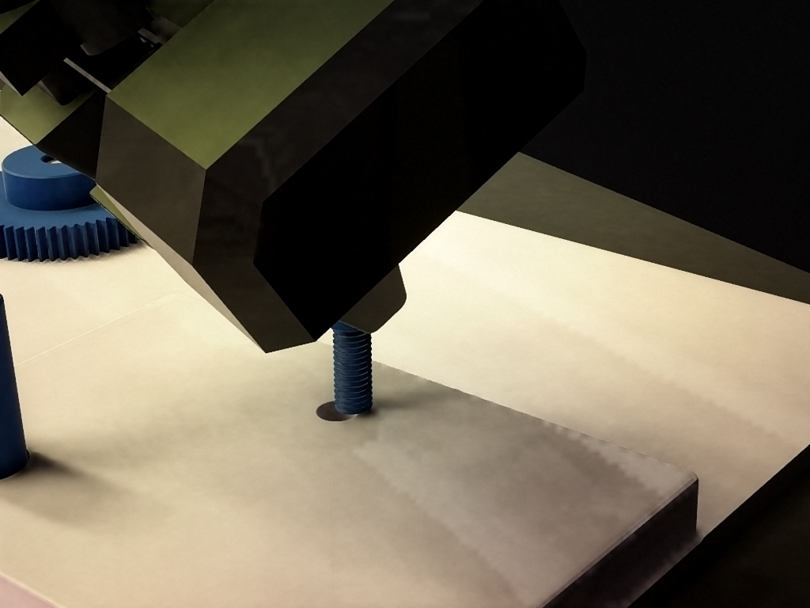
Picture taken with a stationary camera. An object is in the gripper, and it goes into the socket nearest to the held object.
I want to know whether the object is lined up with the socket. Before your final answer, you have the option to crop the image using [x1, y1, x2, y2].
[290, 300, 440, 450]
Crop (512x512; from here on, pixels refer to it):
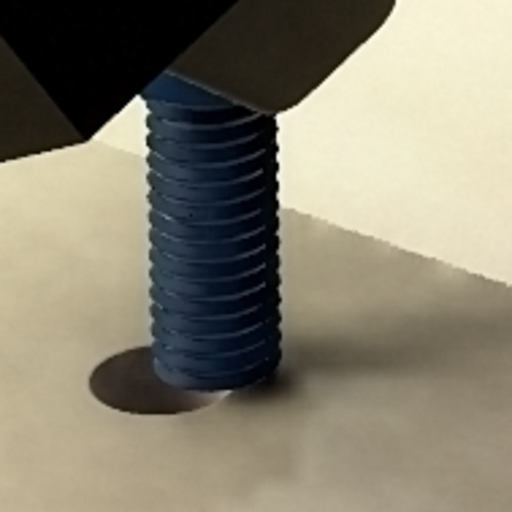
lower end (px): (216, 361)
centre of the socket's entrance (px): (163, 377)
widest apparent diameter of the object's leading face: 130 px
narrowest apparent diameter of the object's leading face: 60 px
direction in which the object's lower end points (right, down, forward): [0.00, 0.91, 0.40]

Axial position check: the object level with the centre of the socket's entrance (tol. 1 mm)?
yes
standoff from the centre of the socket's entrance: 0.7 mm
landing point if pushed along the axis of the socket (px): (217, 371)
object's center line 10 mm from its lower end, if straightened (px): (209, 218)

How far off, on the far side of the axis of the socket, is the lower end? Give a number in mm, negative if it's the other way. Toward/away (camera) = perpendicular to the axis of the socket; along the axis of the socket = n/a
+0.4
